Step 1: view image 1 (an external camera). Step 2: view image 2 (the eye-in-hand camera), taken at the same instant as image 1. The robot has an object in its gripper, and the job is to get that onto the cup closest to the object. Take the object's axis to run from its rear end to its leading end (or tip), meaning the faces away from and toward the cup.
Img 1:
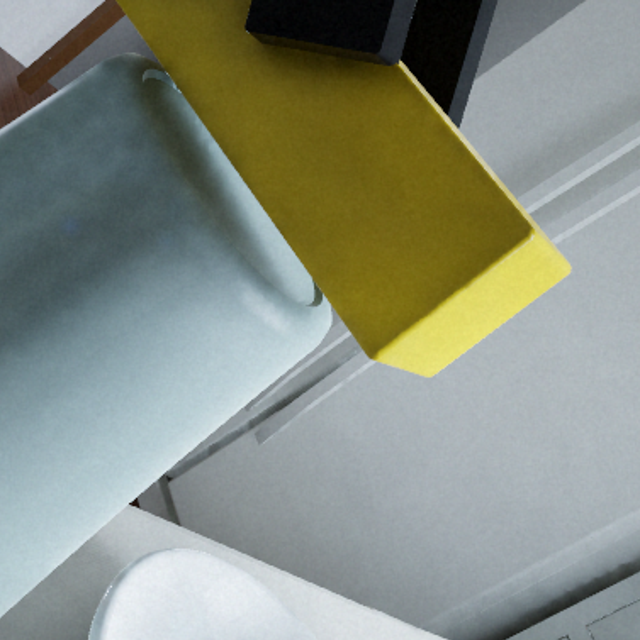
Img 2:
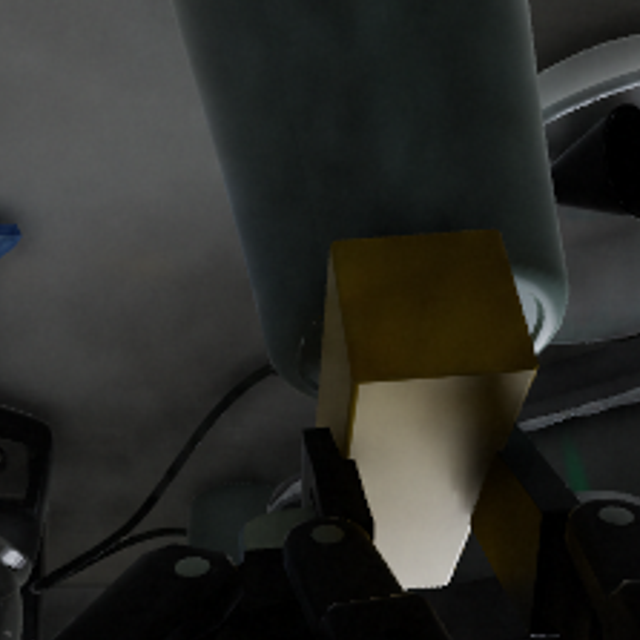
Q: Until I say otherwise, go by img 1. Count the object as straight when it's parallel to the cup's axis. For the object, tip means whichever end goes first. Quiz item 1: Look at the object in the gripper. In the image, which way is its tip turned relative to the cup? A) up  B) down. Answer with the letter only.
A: B
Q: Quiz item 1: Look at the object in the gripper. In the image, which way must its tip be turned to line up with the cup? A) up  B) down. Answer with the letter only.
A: A
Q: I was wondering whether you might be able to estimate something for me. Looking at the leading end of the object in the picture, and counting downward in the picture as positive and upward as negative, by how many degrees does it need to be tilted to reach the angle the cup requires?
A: -4.7°
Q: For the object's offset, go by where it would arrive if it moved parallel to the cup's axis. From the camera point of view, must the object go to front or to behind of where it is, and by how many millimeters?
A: To behind, 7.0 mm
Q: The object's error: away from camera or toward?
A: Toward the camera.
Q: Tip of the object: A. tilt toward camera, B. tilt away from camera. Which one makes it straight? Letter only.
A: B
